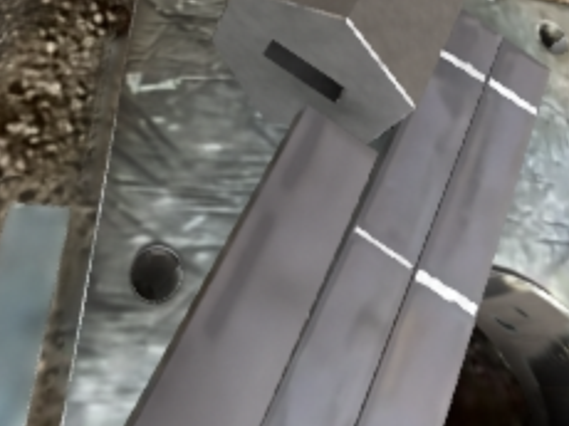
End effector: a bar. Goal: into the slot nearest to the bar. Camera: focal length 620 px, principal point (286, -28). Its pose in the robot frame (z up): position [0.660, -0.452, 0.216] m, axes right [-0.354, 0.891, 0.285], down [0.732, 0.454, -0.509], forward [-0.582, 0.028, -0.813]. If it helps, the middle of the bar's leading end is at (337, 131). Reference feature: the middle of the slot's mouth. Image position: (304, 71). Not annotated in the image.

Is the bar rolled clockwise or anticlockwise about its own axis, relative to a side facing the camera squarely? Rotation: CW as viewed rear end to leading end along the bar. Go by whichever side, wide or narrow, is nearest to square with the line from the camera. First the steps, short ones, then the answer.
Across its leading end, its midline runs from (302, 107) to (372, 156)
Square to the camera, that would run from (299, 111) to (376, 152)
So it's rolled about 14° clockwise
Final answer: clockwise
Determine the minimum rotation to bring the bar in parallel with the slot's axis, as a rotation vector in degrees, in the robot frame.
[0, 0, -1]
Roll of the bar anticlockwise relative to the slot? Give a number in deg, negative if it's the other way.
-4
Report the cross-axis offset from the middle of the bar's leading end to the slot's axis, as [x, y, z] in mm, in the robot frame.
[-2.4, -16.7, -2.8]
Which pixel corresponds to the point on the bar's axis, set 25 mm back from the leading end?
(299, 209)
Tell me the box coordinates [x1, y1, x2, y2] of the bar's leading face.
[296, 102, 379, 159]
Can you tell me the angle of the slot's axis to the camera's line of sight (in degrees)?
61°
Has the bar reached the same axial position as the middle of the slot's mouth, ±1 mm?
no
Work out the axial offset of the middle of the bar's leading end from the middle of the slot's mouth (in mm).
11.7 mm
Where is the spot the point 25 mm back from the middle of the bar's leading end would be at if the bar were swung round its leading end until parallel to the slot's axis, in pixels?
(297, 208)
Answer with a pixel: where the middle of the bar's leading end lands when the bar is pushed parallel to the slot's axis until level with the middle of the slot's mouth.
(354, 100)
